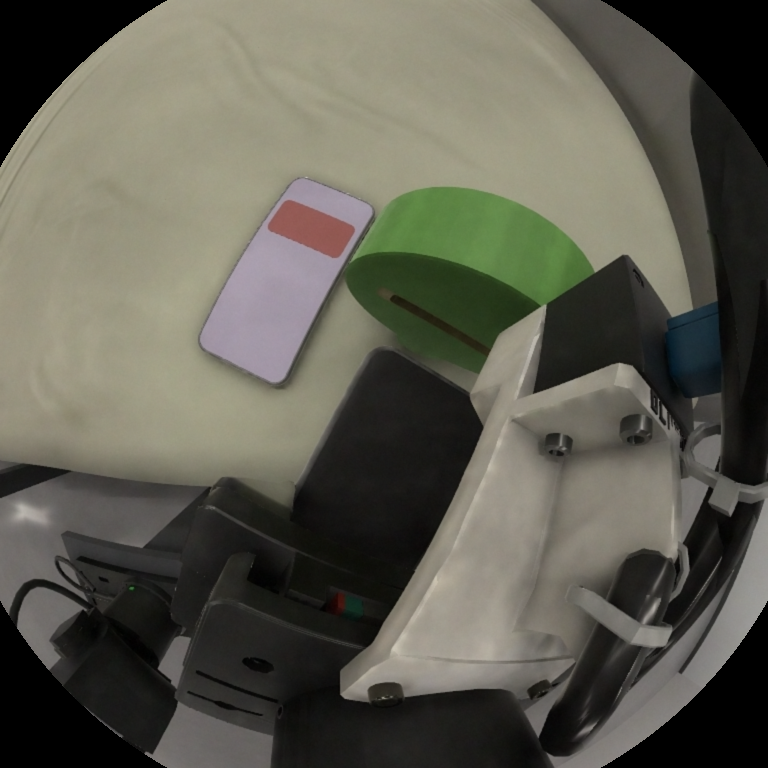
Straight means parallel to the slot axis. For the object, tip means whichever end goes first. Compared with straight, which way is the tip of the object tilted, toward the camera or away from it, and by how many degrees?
Away from the camera, 3.0°

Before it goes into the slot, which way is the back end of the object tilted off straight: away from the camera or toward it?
The back end is tilted 3.0° toward the camera.

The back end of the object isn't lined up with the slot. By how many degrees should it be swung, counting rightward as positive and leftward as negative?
+2.2°

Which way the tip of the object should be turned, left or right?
It should be turned to the left.

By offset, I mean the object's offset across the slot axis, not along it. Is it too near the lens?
No

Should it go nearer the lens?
Yes

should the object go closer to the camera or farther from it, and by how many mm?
closer to the camera, 4 mm
